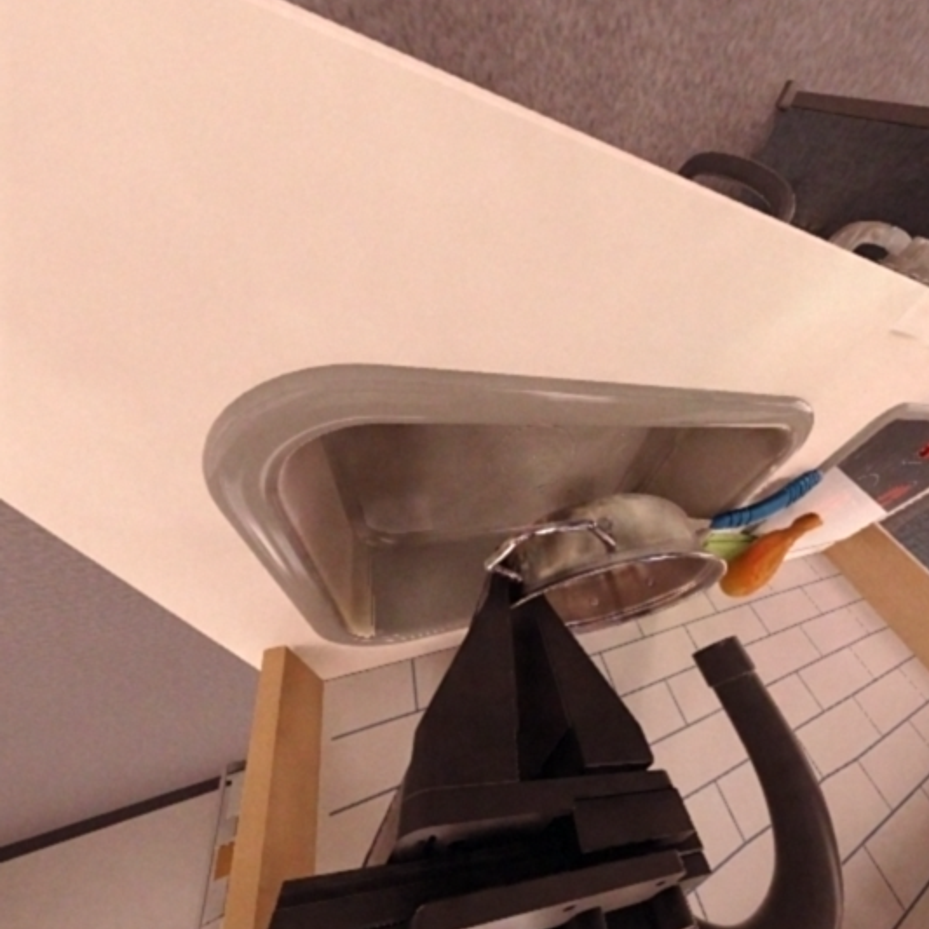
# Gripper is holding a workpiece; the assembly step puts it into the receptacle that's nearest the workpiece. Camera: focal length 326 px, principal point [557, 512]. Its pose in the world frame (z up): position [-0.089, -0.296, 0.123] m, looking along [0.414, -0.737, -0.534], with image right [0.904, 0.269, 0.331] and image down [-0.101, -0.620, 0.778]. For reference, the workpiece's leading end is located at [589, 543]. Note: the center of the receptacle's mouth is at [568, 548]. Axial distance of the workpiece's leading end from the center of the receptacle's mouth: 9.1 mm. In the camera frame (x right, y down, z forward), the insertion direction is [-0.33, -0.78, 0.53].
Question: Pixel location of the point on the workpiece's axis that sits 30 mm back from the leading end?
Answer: [607, 604]

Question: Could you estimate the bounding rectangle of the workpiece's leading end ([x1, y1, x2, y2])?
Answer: [502, 490, 675, 577]

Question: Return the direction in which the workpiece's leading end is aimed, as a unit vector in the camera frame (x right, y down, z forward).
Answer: [-0.21, -0.84, 0.50]

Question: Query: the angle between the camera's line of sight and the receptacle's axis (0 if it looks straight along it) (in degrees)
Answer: 64°

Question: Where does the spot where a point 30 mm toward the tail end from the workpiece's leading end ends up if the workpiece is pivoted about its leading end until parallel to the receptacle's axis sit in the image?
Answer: [615, 600]

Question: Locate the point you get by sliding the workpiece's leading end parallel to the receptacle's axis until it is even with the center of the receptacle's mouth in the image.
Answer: [582, 527]

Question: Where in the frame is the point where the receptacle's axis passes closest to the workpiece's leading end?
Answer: [574, 562]

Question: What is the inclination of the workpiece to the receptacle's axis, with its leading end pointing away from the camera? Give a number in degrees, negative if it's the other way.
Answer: -2

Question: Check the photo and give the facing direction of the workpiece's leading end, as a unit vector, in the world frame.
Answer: [0.10, 0.09, -0.99]

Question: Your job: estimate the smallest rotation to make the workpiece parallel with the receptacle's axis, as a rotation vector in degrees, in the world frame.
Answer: [-5, 6, 0]

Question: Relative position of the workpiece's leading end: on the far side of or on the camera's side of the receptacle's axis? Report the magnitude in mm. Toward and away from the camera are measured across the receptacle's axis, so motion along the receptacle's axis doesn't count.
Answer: camera's side, 15.0 mm

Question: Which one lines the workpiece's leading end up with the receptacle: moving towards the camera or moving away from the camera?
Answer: away

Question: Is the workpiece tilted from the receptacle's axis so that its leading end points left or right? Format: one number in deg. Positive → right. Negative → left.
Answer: 8

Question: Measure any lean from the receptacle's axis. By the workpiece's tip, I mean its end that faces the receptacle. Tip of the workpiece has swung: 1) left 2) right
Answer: 2

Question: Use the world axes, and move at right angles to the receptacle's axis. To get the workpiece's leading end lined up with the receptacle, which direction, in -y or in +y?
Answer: -y
